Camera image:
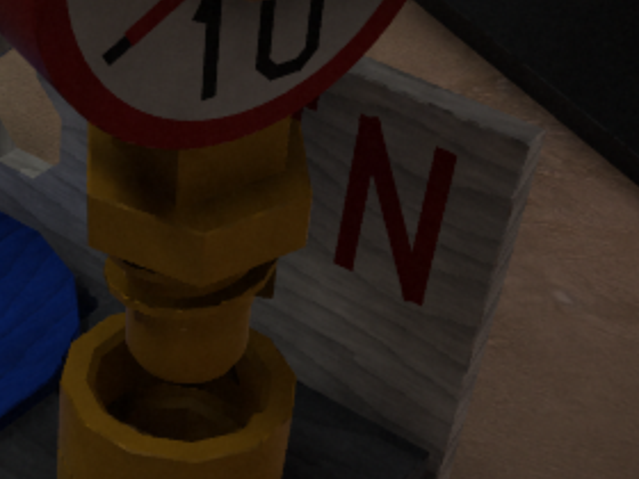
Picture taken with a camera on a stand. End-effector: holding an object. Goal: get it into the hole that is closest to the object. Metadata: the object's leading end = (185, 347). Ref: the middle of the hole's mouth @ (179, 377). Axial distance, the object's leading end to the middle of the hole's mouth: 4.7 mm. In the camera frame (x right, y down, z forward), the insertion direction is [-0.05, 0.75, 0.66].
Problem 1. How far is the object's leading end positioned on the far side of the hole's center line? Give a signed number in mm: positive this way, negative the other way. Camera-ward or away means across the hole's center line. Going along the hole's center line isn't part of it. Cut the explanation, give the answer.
0
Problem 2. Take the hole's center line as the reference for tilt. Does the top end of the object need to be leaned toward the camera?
No
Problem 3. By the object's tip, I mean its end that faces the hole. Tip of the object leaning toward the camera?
No
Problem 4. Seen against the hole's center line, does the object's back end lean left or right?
left
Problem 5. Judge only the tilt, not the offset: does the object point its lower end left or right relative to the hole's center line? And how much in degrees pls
2° right
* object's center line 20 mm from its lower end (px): (193, 219)
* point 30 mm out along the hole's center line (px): (200, 175)
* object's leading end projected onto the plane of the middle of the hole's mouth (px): (182, 375)
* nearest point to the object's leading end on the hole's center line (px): (182, 348)
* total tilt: 4°
